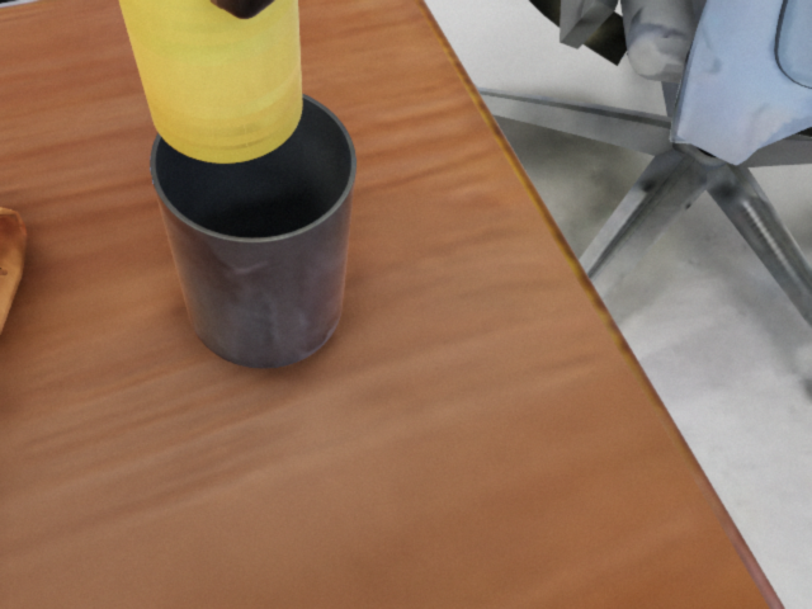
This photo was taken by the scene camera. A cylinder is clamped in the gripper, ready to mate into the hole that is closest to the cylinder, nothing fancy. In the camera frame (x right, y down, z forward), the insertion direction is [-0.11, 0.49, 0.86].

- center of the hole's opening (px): (255, 158)
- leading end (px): (227, 105)
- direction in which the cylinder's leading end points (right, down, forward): [-0.08, 0.48, 0.87]
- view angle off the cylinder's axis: 42.7 deg

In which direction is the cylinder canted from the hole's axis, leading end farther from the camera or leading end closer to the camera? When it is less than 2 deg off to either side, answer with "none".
none
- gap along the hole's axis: 15.4 mm
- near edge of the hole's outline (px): (263, 237)
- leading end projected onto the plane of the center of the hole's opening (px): (233, 155)
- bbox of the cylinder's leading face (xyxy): [151, 51, 302, 164]
